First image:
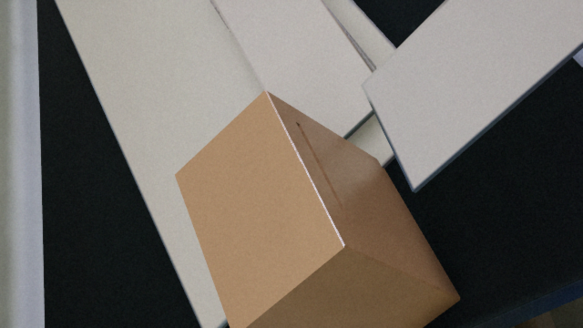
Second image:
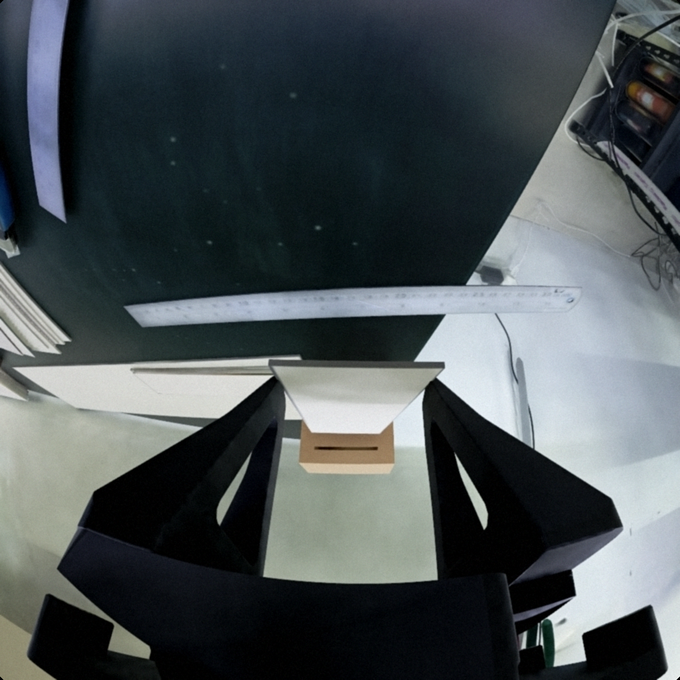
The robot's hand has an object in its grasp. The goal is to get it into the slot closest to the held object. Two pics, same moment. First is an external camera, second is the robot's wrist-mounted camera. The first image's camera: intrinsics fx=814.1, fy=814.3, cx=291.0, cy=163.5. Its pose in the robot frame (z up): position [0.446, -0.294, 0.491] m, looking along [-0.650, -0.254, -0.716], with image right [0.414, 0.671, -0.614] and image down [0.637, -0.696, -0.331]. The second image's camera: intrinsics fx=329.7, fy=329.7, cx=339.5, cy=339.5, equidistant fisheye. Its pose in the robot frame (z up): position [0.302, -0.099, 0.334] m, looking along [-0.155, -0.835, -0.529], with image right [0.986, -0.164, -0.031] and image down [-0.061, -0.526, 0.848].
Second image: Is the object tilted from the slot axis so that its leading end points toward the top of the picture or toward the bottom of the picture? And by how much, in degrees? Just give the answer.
9° up

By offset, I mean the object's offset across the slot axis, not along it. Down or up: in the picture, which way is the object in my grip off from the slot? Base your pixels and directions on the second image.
up

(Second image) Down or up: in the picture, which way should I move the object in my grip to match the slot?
down

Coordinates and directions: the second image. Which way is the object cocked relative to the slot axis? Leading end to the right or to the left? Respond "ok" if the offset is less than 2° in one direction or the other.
Left

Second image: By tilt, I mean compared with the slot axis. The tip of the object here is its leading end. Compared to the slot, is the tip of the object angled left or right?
Left.
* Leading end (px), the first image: [386, 137]
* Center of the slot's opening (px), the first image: [323, 172]
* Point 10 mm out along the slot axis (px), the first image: [343, 154]
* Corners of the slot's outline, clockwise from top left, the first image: [295, 121], [300, 124], [354, 227], [349, 225]
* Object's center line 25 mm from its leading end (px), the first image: [435, 90]
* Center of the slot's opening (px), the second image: [345, 448]
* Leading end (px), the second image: [345, 432]
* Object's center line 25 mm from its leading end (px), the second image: [346, 427]
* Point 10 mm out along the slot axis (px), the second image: [345, 445]
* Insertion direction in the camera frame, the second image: [0.06, 0.53, 0.85]
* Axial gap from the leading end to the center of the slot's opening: 25 mm
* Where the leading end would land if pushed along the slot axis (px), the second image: [347, 440]
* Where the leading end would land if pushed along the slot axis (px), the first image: [335, 180]

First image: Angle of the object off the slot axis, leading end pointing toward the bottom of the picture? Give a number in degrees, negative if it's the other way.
2
